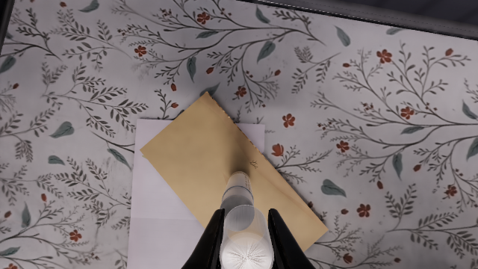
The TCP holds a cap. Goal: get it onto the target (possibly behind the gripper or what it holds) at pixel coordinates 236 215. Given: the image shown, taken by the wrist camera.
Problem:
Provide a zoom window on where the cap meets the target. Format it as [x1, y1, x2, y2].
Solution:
[190, 169, 290, 269]
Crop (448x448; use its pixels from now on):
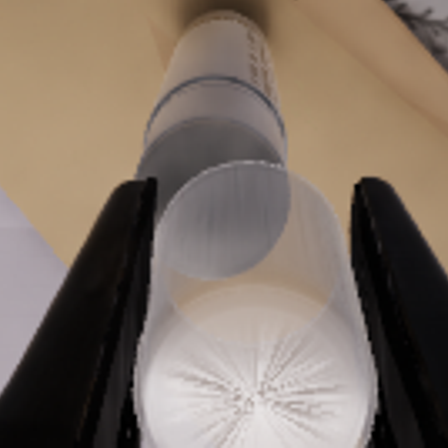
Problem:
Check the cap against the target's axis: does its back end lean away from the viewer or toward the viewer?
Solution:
away
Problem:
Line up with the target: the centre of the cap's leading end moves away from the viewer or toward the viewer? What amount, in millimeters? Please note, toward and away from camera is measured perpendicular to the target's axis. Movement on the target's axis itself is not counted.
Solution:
toward, 3.8 mm
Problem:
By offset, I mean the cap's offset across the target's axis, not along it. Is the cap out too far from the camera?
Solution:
Yes
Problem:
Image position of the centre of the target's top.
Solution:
[210, 207]
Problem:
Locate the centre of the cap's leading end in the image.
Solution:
[249, 254]
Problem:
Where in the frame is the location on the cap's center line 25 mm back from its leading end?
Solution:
[255, 398]
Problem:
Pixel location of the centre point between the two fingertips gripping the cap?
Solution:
[250, 222]
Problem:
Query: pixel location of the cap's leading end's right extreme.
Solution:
[346, 257]
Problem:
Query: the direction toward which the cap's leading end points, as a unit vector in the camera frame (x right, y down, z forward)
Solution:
[0.02, -0.04, 1.00]
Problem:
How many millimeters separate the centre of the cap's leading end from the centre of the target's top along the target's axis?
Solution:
5.2 mm
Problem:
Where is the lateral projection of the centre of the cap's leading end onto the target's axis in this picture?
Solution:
[208, 224]
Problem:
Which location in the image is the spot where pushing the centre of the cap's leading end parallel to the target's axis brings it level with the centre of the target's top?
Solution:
[249, 236]
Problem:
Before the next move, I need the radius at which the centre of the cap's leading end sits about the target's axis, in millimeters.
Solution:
6.8 mm
